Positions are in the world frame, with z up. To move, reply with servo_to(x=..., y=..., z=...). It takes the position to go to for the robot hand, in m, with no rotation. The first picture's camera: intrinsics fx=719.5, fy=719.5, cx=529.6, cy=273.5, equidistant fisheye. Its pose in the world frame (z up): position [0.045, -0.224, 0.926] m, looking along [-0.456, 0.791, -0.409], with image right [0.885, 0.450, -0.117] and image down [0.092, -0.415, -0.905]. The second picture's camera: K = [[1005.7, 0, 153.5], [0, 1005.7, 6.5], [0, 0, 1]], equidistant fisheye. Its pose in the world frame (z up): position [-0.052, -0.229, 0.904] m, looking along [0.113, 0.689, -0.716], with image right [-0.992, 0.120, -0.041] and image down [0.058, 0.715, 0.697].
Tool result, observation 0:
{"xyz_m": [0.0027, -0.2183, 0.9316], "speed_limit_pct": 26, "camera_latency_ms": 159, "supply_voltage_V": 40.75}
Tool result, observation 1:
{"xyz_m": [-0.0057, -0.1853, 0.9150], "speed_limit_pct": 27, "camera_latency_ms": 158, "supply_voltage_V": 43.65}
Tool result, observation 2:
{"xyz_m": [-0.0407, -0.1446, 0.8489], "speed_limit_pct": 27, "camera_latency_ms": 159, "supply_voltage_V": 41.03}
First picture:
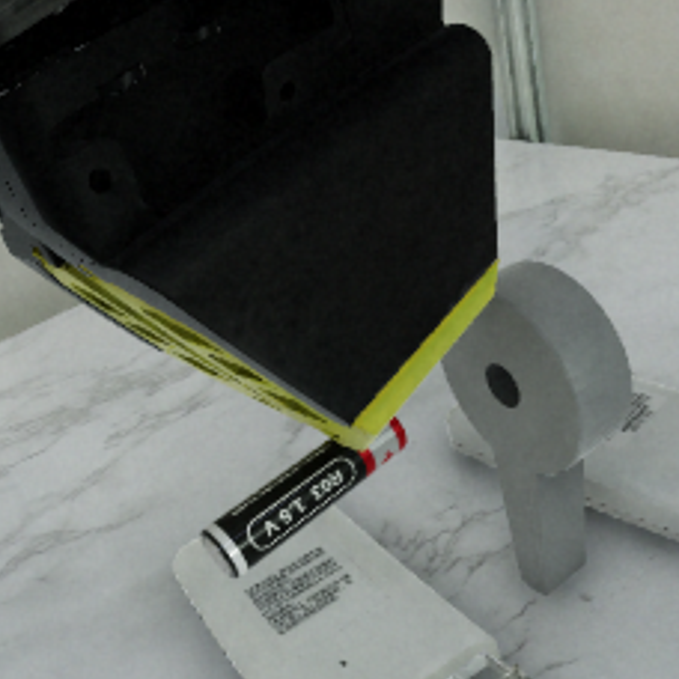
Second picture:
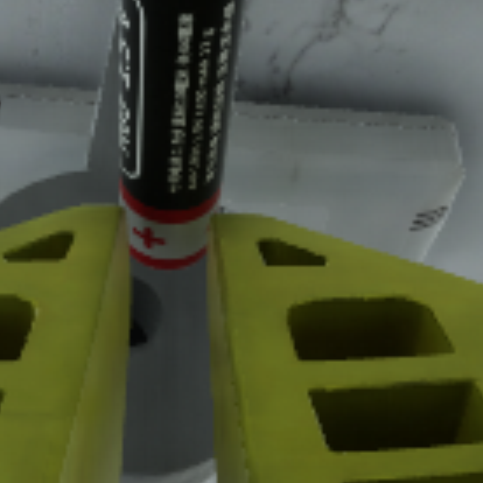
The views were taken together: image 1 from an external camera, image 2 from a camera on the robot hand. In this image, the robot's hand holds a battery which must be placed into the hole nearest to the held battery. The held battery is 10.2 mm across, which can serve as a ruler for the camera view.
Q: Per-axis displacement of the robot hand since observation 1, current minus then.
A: [-0.0350, 0.0407, -0.0661]
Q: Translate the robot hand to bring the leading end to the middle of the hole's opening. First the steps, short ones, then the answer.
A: Now at [-0.0407, -0.1446, 0.8489]
Move by [0.0091, 0.0269, -0.0060]
x: -0.0407 + 0.0091 = -0.0316
y: -0.1446 + 0.0269 = -0.1177
z: 0.8489 - 0.0060 = 0.8429
Answer: servo_to(x=-0.0316, y=-0.1177, z=0.8429)
